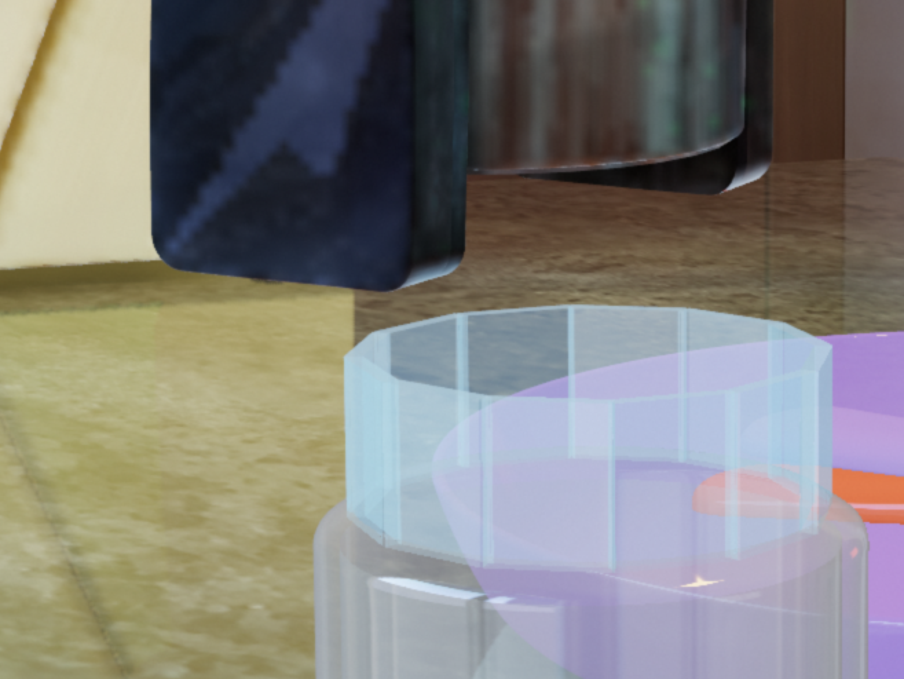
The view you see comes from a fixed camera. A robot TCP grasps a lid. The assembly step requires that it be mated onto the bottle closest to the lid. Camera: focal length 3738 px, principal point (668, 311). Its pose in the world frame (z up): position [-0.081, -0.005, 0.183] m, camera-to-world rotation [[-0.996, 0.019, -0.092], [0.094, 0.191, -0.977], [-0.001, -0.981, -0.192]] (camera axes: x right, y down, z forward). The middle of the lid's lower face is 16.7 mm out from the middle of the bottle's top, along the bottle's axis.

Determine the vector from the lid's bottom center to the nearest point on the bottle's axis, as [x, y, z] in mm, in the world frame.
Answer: [-9.6, 2.1, 0.0]

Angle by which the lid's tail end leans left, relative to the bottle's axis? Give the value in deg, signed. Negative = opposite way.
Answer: -1

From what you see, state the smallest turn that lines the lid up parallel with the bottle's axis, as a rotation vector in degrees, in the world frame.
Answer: [0, 1, 0]

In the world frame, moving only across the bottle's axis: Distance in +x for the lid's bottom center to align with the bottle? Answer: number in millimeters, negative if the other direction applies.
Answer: -9.6

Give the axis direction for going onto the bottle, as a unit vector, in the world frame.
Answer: [0.00, 0.00, -1.00]

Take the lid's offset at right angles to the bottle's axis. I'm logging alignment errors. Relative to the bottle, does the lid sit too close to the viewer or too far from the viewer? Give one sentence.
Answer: It sits too far from the viewer.

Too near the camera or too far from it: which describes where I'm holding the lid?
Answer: Too far from it.

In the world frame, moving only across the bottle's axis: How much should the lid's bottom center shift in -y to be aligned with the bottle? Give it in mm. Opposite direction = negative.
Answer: -2.1
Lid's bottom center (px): (459, 130)
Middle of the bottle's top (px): (590, 351)
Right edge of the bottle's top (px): (831, 348)
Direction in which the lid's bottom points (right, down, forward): [-0.01, 0.98, 0.20]
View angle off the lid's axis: 81°
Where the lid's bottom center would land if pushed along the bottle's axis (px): (462, 348)
